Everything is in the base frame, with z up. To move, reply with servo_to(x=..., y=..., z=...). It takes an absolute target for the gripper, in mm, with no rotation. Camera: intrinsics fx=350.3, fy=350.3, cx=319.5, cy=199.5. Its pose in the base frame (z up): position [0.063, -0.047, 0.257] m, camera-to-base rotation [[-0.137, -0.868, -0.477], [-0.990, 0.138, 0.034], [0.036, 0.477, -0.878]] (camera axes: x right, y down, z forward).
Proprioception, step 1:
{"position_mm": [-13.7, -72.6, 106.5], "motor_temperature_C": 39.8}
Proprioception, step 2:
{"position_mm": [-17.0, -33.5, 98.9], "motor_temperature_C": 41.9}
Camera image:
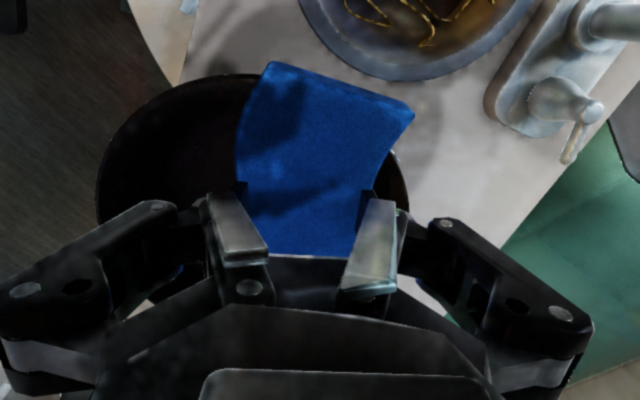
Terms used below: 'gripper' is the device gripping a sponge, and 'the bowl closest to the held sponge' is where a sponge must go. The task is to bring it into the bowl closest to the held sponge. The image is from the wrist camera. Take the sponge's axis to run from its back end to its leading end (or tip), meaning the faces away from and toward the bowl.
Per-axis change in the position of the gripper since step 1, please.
[-3.3, 39.1, -7.6]
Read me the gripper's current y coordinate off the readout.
-33.5
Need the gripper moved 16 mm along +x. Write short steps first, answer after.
Now at [-17.0, -33.5, 98.9]
Move by [16.0, 0.0, 0.0]
x: -17.0 + 16.0 = -1.0
y: -33.5 + 0.0 = -33.5
z: 98.9 + 0.0 = 98.9
Answer: servo_to(x=-1.0, y=-33.5, z=98.9)
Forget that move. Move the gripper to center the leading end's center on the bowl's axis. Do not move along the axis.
servo_to(x=-43.5, y=-1.7, z=98.9)
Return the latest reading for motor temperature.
41.9 C
